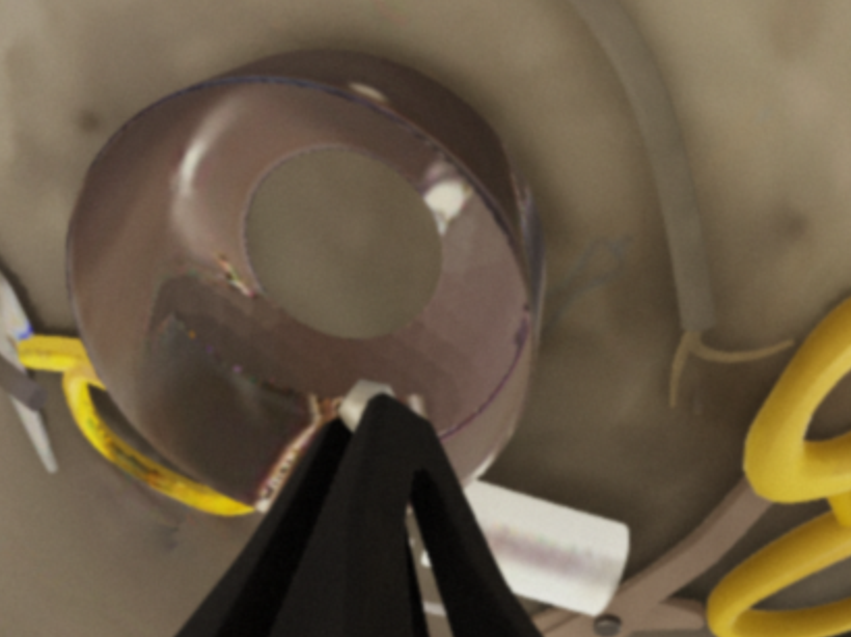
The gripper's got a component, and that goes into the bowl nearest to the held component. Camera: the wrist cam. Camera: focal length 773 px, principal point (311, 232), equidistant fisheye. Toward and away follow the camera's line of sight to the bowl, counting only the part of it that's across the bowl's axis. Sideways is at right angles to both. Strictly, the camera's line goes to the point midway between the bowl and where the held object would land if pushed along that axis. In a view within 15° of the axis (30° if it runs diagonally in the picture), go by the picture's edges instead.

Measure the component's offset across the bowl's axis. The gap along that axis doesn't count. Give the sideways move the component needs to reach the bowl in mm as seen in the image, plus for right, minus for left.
-23.2 mm
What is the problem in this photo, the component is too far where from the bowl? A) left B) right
B
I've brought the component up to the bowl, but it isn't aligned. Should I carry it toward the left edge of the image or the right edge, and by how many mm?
The left edge, 23.2 mm
